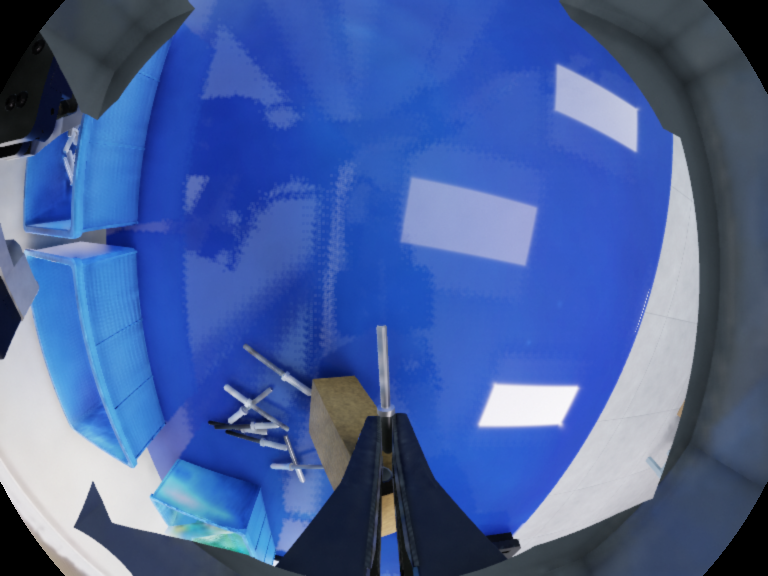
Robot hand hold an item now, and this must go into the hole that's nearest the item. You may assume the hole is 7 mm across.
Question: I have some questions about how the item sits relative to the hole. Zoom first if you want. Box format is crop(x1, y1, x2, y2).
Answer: crop(310, 350, 460, 500)
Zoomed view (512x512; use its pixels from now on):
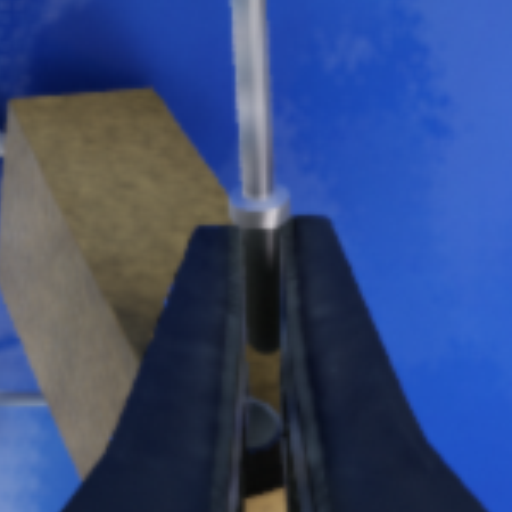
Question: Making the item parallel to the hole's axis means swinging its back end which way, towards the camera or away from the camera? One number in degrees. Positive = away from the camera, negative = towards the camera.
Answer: -5
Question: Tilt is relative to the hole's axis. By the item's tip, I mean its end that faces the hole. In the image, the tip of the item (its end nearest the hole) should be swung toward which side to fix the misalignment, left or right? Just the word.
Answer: left
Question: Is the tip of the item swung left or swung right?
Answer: It's swung right.
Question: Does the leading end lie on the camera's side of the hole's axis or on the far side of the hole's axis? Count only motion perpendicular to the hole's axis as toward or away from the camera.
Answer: far side
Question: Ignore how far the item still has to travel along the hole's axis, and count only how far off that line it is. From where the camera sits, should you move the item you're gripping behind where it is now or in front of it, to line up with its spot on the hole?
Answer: In front
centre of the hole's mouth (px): (245, 423)
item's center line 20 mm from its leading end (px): (259, 190)
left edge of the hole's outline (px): (214, 415)
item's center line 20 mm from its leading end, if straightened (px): (307, 208)
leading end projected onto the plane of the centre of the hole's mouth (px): (250, 405)
